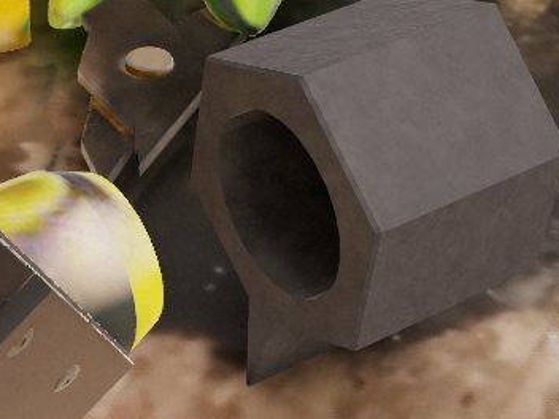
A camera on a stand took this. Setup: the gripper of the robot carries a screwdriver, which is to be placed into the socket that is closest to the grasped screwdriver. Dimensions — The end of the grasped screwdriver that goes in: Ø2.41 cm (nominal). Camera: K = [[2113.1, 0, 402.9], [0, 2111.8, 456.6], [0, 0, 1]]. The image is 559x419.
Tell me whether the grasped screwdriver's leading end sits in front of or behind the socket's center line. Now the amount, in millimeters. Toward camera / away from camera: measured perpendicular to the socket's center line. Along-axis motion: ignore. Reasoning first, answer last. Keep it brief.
Leading end at (127, 245), socket at (277, 205)
Gap along the axis ≈ 22.7 mm
Pushed straight in, it lands at (283, 181)
Its miss has a component of 14.7 px toward the viewer
Scale that way ≈ 4.1 px/mm
Offset = 14.7 / 4.1 = 3.6 mm
Answer: in front, 3.6 mm

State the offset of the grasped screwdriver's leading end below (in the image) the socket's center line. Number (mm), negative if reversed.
-2.4

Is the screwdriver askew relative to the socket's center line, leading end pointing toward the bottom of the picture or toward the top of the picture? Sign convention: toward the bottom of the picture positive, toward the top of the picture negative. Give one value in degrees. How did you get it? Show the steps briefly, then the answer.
Leading end at (127, 245)
10 mm back along its center line: (53, 277)
If it were straight, that would be at (53, 275)
The difference has a component of 1.9 px toward the bottom of the picture
At about 8.88 px/mm, that's 1.9 / 8.88 = 0.2 mm
Its rear end leans asin(0.2 / 10) = 1° that way, so its leading end points toward the top of the picture
Answer: -1
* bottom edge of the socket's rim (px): (316, 299)
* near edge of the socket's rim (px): (326, 185)
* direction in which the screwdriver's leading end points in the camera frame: [0.77, -0.41, 0.49]
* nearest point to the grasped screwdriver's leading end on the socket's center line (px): (122, 269)
